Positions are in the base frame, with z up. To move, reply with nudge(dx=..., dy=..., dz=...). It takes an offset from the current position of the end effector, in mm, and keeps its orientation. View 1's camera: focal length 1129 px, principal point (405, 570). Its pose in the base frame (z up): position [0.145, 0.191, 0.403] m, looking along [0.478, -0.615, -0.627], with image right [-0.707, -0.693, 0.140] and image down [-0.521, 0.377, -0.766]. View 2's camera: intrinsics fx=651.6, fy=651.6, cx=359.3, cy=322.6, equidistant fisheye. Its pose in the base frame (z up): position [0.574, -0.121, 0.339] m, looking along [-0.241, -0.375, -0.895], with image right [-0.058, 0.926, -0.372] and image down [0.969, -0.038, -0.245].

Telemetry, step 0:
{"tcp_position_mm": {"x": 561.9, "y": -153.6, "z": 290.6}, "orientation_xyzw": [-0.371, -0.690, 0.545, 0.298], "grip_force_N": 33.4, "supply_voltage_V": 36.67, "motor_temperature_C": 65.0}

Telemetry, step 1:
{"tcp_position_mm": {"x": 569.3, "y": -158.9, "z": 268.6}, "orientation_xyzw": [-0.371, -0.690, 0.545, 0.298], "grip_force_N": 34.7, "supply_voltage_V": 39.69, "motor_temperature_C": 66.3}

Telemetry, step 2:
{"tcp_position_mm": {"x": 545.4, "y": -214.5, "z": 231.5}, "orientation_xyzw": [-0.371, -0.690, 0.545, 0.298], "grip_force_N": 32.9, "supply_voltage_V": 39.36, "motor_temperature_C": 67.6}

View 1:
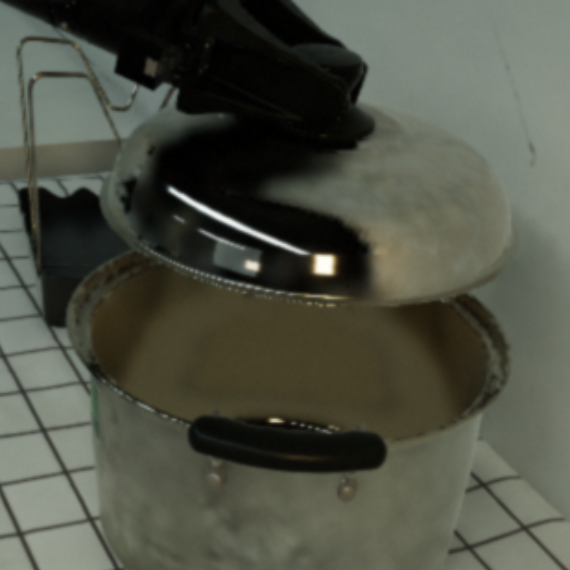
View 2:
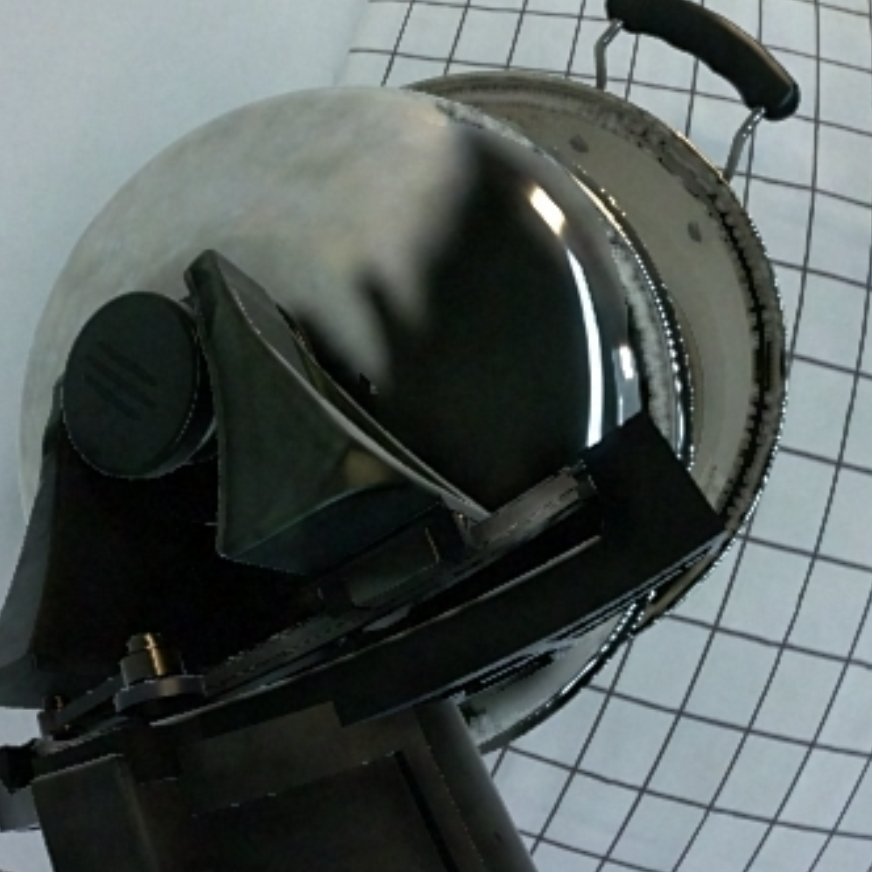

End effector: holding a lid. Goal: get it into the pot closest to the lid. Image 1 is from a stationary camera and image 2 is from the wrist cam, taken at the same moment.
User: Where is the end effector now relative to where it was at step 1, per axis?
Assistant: {"x": -23.9, "y": -55.6, "z": -37.1}
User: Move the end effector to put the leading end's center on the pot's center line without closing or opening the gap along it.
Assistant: nudge(dx=-29.5, dy=34.1, dz=0.0)
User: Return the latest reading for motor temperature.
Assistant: 67.6 C
